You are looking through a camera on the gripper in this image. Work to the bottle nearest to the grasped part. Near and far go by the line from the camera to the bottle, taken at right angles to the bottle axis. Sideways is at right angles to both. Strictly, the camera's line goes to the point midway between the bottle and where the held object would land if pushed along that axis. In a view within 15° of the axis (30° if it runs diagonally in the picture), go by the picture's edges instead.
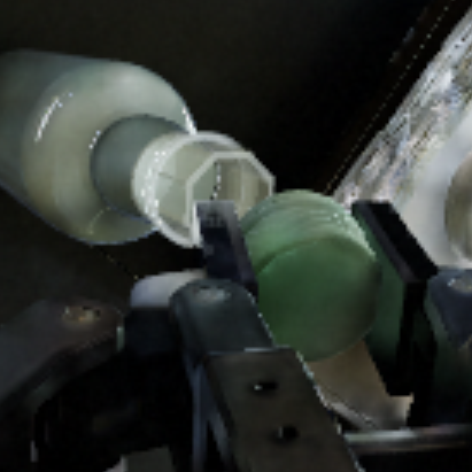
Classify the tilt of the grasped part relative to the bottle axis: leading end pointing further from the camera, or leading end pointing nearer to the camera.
further
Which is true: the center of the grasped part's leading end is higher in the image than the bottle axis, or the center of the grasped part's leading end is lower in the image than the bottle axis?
lower
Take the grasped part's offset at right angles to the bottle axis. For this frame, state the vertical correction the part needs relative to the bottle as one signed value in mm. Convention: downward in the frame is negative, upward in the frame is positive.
+4.3 mm
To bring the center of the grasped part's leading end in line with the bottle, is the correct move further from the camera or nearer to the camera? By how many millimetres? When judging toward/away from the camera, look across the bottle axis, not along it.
nearer, 9.7 mm
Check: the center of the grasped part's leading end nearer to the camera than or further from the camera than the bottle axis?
further
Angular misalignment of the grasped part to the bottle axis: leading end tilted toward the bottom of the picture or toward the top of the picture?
up
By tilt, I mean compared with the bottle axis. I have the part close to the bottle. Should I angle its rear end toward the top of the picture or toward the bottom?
Top
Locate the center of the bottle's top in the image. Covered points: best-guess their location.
[229, 201]
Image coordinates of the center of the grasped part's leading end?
[293, 251]
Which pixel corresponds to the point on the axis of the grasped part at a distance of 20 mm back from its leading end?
[314, 303]
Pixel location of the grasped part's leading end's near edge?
[236, 223]
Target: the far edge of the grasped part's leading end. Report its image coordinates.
[346, 278]
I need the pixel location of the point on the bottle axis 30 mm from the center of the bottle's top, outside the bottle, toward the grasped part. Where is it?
[314, 233]
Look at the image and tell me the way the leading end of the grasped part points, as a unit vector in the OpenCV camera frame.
[-0.02, -0.22, 0.98]
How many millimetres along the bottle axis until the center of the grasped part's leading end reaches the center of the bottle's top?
12.4 mm
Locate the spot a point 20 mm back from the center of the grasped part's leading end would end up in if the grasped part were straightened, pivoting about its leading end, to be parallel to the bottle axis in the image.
[354, 278]
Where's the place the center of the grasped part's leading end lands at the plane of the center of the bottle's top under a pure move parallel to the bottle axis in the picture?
[260, 237]
